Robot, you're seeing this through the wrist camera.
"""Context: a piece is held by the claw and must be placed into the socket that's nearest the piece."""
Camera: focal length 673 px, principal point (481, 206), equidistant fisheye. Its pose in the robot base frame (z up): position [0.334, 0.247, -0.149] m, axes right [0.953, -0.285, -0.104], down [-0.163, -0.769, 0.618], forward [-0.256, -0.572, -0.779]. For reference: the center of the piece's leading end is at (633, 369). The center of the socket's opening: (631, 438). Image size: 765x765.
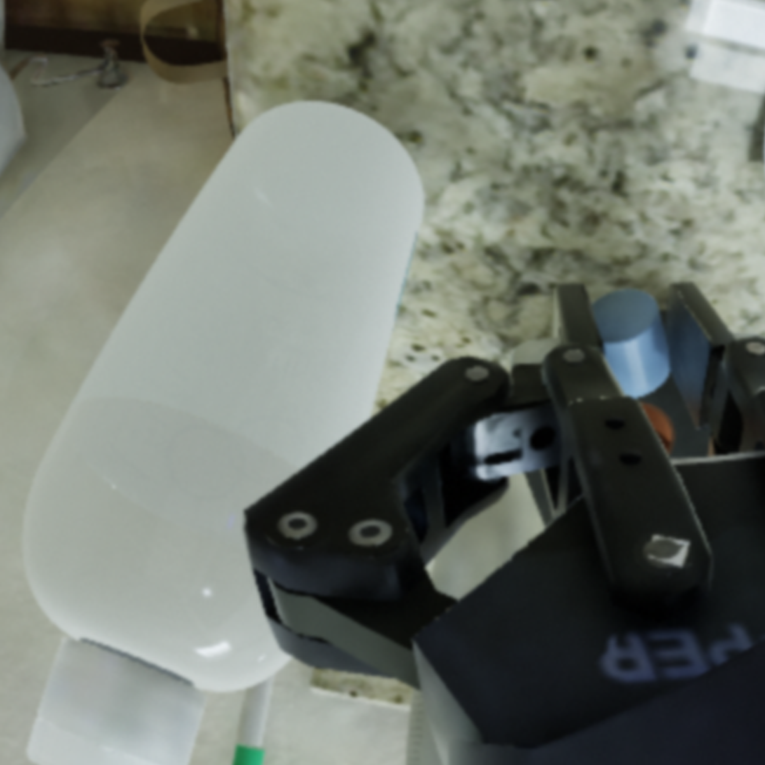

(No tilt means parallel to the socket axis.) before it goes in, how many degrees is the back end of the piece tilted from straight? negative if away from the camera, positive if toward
-7°

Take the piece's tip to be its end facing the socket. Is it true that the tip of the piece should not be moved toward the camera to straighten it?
Yes

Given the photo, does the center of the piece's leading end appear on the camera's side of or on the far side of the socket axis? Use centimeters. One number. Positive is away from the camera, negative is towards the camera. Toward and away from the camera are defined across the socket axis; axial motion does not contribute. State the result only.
1.0

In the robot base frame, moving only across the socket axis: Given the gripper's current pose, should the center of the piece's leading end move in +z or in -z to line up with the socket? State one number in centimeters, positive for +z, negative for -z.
1.1

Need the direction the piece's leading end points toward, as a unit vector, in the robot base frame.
[0.05, -0.99, 0.12]

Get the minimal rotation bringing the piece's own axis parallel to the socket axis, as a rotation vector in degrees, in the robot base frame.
[7, 0, -3]

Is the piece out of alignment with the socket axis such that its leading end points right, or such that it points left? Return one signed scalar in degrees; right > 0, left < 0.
2
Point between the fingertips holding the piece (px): (624, 316)
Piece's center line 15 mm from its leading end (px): (622, 328)
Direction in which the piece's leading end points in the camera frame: [0.32, 0.83, 0.46]
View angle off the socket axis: 32 deg
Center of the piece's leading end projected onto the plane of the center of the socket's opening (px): (640, 405)
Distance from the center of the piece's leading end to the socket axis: 1.1 cm
